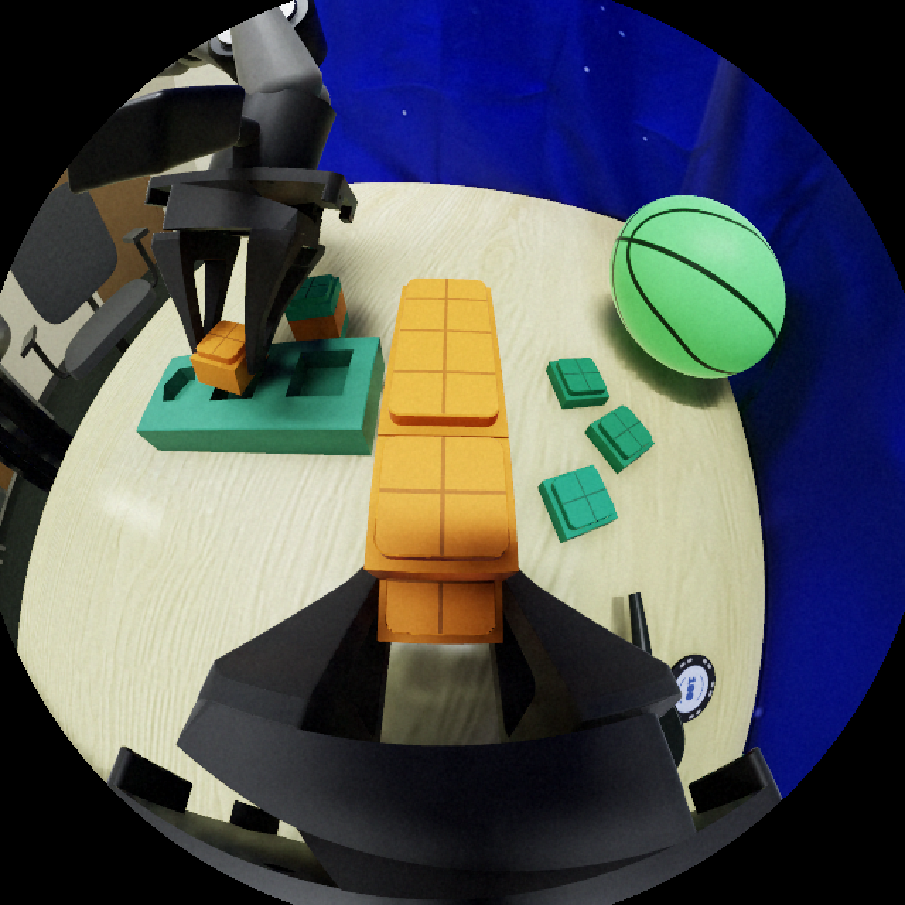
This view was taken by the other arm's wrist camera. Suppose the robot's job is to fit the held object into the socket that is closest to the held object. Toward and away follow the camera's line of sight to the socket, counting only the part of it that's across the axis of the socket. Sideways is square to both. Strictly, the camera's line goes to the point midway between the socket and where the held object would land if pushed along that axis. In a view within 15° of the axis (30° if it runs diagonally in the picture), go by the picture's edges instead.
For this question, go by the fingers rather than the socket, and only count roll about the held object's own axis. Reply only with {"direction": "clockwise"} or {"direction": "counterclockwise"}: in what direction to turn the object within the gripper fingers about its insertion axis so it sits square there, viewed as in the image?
{"direction": "counterclockwise"}

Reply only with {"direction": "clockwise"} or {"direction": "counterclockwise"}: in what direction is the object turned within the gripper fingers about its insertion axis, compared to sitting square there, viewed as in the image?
{"direction": "clockwise"}

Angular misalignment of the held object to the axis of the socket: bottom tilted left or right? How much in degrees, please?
left, 13.2°

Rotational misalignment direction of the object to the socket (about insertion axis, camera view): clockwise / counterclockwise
clockwise

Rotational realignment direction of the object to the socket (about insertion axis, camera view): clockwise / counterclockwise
counterclockwise

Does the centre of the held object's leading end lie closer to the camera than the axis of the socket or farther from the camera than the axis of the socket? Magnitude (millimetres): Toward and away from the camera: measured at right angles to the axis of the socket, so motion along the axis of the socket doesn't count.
farther, 0.4 mm
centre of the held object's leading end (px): (233, 368)
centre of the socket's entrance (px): (239, 377)
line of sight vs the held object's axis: 47.2°
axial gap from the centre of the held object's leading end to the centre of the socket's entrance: 7.5 mm
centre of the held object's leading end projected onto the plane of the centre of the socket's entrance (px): (238, 376)
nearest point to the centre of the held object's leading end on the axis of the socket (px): (233, 368)
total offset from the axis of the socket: 0.4 mm
